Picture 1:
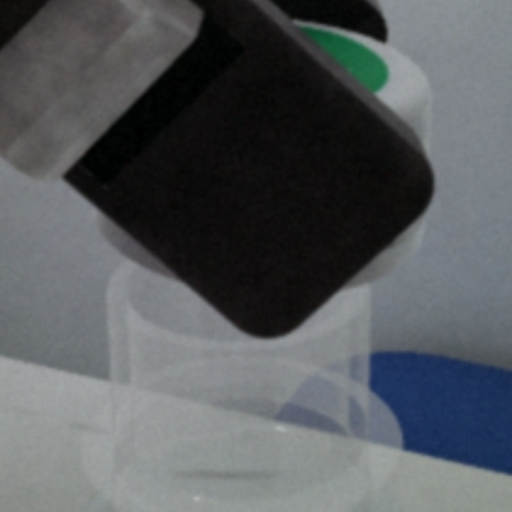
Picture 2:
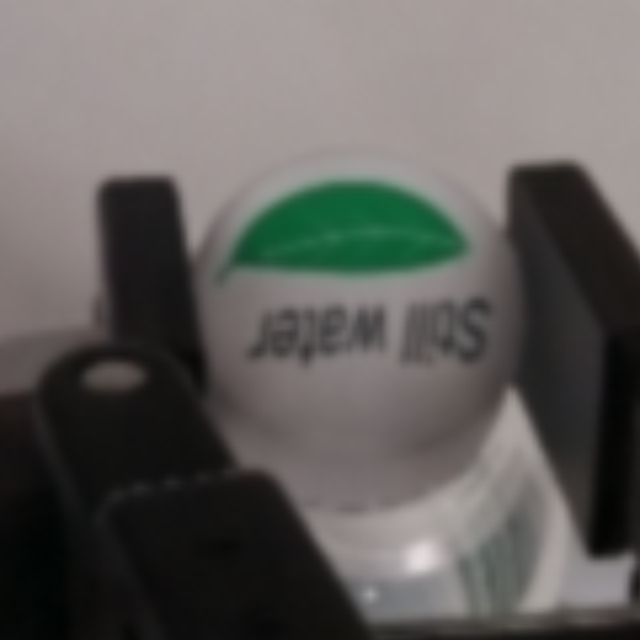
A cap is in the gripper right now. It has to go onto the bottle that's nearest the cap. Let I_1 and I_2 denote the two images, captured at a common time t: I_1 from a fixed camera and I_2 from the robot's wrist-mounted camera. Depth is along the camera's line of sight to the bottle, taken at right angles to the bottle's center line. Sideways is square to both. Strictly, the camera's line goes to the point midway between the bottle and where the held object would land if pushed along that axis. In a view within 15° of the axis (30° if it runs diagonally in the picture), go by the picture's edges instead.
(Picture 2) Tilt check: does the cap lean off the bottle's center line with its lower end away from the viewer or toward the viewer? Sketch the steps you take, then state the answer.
If it were straight, the cap would be seen about 17° from end-on
It's seen about 22° from end-on
Its rear end leans 22 - 17 = 5° away from the viewer, so its lower end points toward the viewer
=> toward

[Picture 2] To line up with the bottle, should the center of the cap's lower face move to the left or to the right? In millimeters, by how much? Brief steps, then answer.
Lower end at (342,359), bottle at (401,388)
Gap along the axis ≈ 4.2 mm
Pushed straight on, it lands at (338,370)
Its miss has a component of 64.7 px to the left
Scale that way ≈ 10.0 px/mm
Offset = 64.7 / 10.0 = 6.5 mm
=> 6.5 mm right

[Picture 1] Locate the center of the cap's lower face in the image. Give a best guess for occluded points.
(257,218)

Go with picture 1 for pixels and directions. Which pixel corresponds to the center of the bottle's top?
(238,284)

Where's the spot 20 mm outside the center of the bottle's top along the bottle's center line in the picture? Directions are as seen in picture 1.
(234,90)

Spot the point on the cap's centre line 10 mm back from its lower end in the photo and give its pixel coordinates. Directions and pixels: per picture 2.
(353,320)

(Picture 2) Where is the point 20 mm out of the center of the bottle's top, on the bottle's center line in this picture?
(427,328)

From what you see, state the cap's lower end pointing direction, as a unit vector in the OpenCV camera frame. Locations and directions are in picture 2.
[0.06, 0.48, 0.88]

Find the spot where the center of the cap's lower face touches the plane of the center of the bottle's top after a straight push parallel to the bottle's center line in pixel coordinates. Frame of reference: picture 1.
(258,256)

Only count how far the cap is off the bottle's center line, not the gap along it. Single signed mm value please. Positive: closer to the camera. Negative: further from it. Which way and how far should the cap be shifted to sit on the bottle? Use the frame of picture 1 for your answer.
6.2

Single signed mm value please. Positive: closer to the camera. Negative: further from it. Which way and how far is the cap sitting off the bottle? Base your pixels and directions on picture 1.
-6.2
